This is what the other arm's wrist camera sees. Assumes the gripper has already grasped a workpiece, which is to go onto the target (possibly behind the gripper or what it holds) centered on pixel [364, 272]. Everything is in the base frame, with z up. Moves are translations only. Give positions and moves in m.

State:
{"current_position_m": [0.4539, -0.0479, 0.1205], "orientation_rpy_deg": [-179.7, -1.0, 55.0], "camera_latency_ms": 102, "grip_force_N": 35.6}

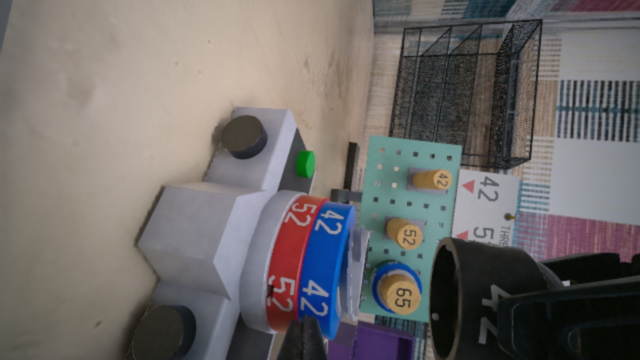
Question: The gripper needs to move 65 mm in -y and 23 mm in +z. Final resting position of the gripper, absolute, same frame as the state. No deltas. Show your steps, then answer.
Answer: Now at [0.4539, -0.0479, 0.1205]
Move by [0.0000, -0.0650, 0.0230]
x: 0.4539 + 0.0000 = 0.4539
y: -0.0479 - 0.0650 = -0.1129
z: 0.1205 + 0.0230 = 0.1435
=> [0.4539, -0.1129, 0.1435]

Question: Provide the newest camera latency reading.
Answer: 102 ms
